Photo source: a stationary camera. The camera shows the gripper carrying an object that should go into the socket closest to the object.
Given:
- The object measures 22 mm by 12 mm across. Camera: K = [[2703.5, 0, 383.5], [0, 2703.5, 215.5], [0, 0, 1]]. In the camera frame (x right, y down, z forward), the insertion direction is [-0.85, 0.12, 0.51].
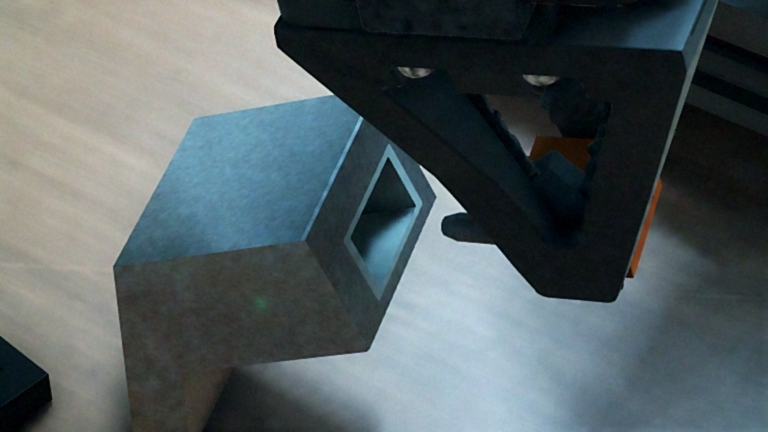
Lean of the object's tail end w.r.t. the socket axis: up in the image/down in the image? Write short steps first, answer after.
Leading end at (454, 195)
10 mm back along its center line: (505, 199)
If it were straight, that would be at (502, 188)
The difference has a component of 11.4 px down in the image
At about 5.49 px/mm, that's 11.4 / 5.49 = 2.1 mm
Its tail end leans asin(2.1 / 10) = 12° that way, so its leading end points up in the image
So: down
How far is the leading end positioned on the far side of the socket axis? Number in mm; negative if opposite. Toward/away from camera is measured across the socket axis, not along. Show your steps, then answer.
Leading end at (454, 195), socket at (384, 221)
Gap along the axis ≈ 16.9 mm
Pushed straight in, it lands at (375, 206)
Its miss has a component of 6.1 px towards the camera
Scale that way ≈ 2.71 px/mm
Offset = 6.1 / 2.71 = 2.3 mm
So: -2.3
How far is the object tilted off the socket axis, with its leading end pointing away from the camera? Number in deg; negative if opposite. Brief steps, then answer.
Leading end at (454, 195)
10 mm back along its center line: (505, 199)
If it were straight, that would be at (502, 188)
The difference has a component of 3.7 px away from the camera
At about 2.56 px/mm, that's 3.7 / 2.56 = 1.4 mm
Its tail end leans asin(1.4 / 10) = 8° that way, so its leading end points towards the camera
So: -8
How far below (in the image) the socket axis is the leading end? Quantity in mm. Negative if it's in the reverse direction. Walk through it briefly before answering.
Leading end at (454, 195), socket at (384, 221)
Gap along the axis ≈ 16.9 mm
Pushed straight in, it lands at (375, 206)
Its miss has a component of 15.9 px up in the image
Scale that way ≈ 5.34 px/mm
Offset = 15.9 / 5.34 = 3.0 mm
So: -3.0
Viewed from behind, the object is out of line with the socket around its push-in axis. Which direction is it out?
Counterclockwise
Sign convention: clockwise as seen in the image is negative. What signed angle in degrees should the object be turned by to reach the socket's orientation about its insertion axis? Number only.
-8
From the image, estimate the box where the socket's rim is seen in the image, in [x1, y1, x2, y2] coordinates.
[350, 155, 416, 288]
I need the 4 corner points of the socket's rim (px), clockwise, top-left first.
(388, 155), (416, 206), (379, 288), (350, 237)
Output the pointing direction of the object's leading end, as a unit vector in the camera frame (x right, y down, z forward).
[-0.93, -0.08, 0.36]
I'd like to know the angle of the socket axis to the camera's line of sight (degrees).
60
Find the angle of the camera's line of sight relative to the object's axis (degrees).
70
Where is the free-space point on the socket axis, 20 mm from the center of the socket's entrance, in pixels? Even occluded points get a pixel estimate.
(476, 208)
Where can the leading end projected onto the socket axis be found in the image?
(462, 210)
